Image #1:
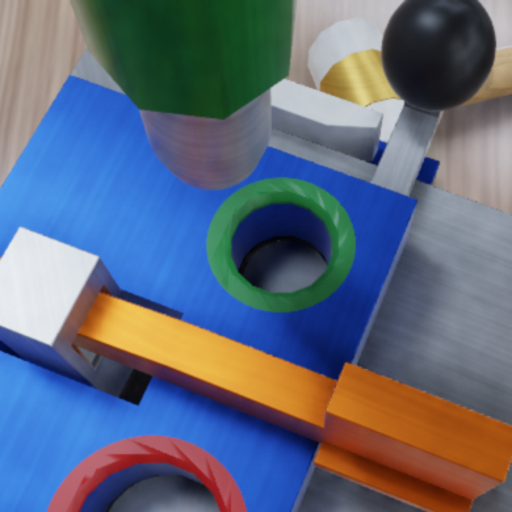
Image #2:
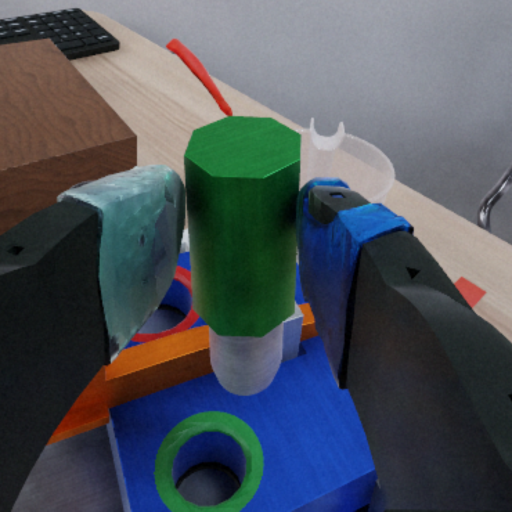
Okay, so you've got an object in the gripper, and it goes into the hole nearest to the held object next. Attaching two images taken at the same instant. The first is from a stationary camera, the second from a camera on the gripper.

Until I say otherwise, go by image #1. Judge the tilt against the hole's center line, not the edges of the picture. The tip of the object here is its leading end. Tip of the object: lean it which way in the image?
Right
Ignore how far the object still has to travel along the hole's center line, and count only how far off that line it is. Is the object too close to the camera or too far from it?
Too far
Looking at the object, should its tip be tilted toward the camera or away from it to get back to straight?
toward
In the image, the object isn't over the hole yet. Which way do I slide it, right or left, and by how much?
Right, 8.5 mm
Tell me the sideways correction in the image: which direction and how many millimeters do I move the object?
Right, 8.5 mm
